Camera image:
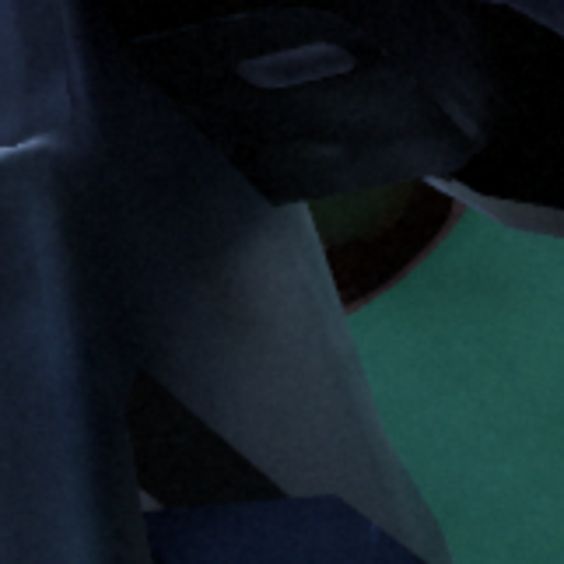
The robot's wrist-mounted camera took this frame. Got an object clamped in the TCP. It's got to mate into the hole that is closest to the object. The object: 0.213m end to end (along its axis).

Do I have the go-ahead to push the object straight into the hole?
No. Swing the object's rear end 2.3° to the left and 7.1° toward the bottom of the picture, pivoting on its leading end. Move the object 3 mm to the left and 2 mm toward the bottom of the picture. Then slide it straight in.
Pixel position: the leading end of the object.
[386, 226]
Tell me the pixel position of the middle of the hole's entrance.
[374, 251]
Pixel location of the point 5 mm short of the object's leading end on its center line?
[368, 207]
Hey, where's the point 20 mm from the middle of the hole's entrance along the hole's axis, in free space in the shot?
[292, 199]
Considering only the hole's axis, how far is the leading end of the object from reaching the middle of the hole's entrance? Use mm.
1 mm
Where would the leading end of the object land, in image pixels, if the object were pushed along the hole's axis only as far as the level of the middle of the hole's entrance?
[390, 228]
